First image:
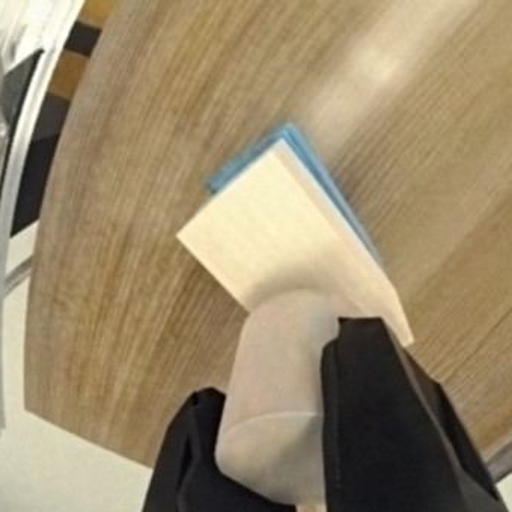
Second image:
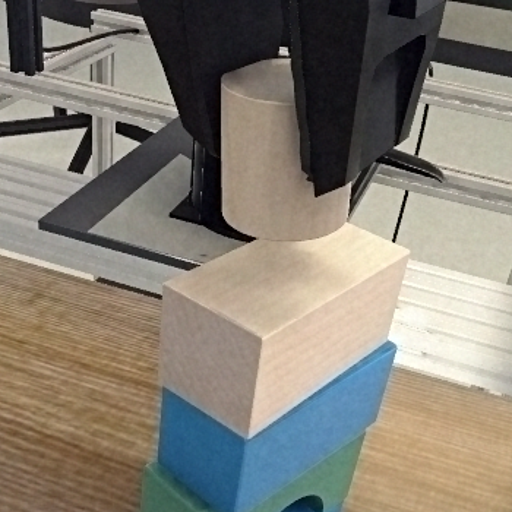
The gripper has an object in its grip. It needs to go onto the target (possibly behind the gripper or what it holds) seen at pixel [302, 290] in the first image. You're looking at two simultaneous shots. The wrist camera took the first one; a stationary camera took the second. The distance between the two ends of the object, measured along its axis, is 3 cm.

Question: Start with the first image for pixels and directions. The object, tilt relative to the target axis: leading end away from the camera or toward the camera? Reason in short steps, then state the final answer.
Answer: Leading end at (308, 344)
30 mm back along its center line: (303, 469)
If it were straight, that would be at (306, 459)
The difference has a component of 10.7 px away from the camera
At about 3.74 px/mm, that's 10.7 / 3.74 = 2.9 mm
Its rear end leans asin(2.9 / 30) = 6° that way, so its leading end points toward the camera
So: Toward
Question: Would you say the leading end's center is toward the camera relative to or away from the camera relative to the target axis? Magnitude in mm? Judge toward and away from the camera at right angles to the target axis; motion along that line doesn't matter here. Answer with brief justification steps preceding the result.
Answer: The first image: leading end at (308, 344), target at (302, 290)
The second image: leading end at (284, 212), target at (295, 264)
Let g be the gap along the axis, d the offset away from the first image's camera, and s the offset to the right in the first image
s ≈ 1.9 mm
In the first image it looks 11.3 mm out along the axis: 0.47 g + 0.88 d - 0.02 s = 11.3
In the second image it looks 11.3 mm out along the axis: 0.87 g - 0.14 d - 0.47 s = 11.3
Solving: g = 14.8 mm, d = 5.0 mm
So: Away, 5.0 mm
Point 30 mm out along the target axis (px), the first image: (297, 372)
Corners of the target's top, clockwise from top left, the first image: (171, 234), (271, 149), (416, 343), (325, 393)
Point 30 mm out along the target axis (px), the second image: (314, 146)
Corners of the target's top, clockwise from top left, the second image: (161, 281), (320, 208), (412, 250), (261, 339)
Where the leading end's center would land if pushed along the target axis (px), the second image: (276, 268)
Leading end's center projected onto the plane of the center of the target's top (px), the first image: (309, 308)
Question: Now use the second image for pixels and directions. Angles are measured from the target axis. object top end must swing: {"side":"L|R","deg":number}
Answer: {"side":"R","deg":5}
